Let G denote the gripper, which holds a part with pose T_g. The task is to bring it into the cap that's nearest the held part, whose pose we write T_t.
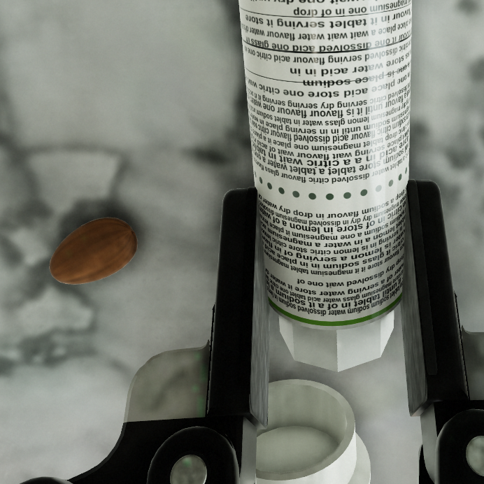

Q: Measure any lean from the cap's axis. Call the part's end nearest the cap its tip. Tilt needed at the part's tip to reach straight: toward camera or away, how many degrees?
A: Toward, 7°
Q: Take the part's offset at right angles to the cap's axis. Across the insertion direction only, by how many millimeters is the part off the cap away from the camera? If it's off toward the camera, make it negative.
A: +2.8 mm
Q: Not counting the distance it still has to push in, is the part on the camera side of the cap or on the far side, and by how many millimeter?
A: On the far side, 2.8 mm.
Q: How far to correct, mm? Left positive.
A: 11.1 mm
